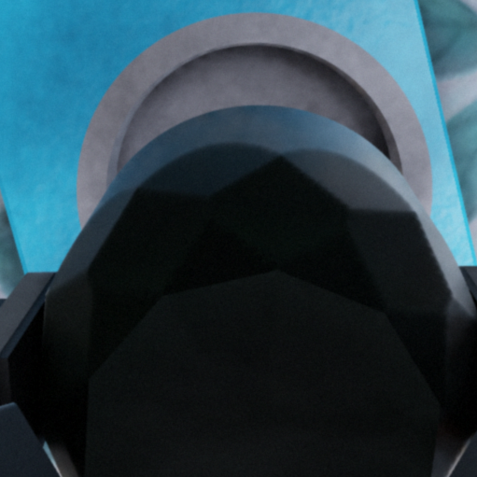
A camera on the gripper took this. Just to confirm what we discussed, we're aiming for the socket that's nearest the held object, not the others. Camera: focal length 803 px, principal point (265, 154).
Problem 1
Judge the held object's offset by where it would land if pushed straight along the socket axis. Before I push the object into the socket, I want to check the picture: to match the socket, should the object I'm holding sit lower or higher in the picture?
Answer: higher
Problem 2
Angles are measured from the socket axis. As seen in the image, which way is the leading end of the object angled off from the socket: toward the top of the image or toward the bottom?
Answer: top
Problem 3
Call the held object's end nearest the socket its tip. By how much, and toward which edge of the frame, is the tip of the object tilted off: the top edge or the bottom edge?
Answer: 5° toward the top edge
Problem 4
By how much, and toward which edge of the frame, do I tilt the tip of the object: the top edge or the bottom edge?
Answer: 5° toward the bottom edge
